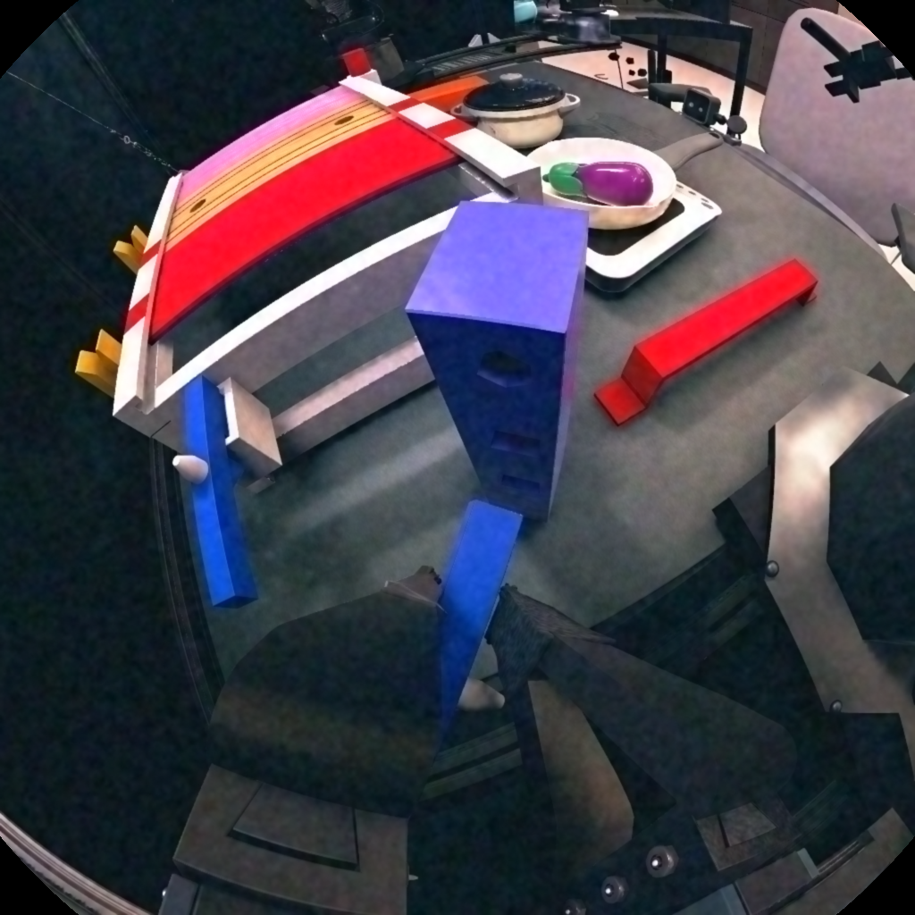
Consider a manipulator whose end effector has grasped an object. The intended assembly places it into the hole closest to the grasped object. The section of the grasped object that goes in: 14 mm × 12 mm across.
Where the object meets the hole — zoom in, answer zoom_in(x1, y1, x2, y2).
zoom_in(310, 290, 740, 720)
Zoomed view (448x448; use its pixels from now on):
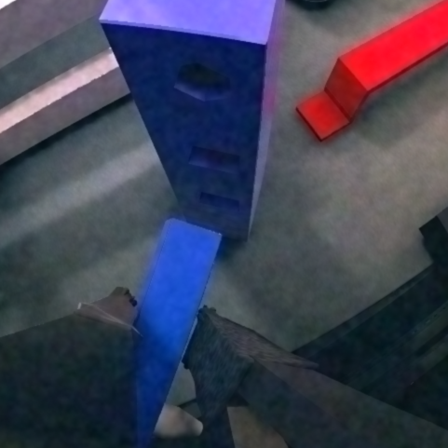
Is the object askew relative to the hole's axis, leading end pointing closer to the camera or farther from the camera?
closer
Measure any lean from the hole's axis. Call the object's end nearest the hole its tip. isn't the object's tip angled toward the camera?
yes
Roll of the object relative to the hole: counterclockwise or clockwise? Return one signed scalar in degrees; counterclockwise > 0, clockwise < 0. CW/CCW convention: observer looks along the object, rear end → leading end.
-19
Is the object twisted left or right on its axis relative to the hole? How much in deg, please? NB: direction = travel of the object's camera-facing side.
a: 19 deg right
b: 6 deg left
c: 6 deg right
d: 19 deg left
a
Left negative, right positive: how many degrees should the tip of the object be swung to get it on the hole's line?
-2°
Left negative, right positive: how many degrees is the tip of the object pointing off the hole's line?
2°
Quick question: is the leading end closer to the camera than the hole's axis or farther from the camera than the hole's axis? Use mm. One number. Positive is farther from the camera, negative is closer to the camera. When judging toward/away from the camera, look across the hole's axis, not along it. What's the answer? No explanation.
-10.4
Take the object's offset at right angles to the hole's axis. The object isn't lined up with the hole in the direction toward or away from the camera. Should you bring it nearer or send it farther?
Farther
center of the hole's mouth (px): (212, 159)
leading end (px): (193, 227)
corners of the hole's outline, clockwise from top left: (182, 143), (239, 155), (239, 174), (187, 163)
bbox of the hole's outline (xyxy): [182, 143, 239, 174]
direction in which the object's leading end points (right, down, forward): [0.32, -0.93, 0.19]
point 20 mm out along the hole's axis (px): (194, 221)
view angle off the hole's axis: 69 deg
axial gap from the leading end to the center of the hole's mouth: 24.1 mm
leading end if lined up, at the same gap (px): (190, 234)
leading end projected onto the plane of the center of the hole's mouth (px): (215, 147)
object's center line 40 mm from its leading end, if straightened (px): (148, 371)
